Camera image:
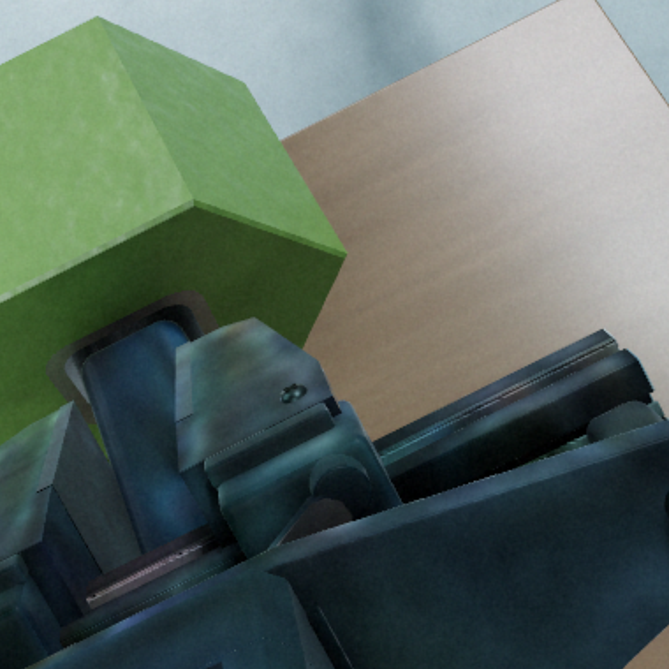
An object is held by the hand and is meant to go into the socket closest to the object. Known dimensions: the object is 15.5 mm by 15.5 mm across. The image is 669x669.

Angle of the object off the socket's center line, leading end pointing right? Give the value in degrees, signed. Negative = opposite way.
+3

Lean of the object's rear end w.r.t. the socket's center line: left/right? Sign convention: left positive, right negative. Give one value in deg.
+3

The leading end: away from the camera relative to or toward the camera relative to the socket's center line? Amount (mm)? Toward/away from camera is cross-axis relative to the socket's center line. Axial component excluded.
toward, 5.9 mm

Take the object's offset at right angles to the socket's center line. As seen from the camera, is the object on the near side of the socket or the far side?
near

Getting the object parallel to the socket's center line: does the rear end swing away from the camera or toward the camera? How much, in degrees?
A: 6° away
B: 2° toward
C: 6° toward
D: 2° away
A

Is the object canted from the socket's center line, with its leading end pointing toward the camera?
no

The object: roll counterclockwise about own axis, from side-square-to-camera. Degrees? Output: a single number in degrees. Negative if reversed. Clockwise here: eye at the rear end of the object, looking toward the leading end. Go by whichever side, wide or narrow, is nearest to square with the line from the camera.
+10
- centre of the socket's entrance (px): (140, 360)
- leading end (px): (140, 358)
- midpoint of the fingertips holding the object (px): (165, 441)
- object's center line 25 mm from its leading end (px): (196, 507)
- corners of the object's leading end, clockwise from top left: (73, 355), (168, 307), (204, 361), (114, 406)
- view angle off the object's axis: 53°
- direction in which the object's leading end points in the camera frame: [-0.26, -0.65, 0.71]
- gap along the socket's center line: 3.2 mm
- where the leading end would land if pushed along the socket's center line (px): (132, 340)
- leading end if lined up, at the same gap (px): (148, 378)
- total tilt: 7°
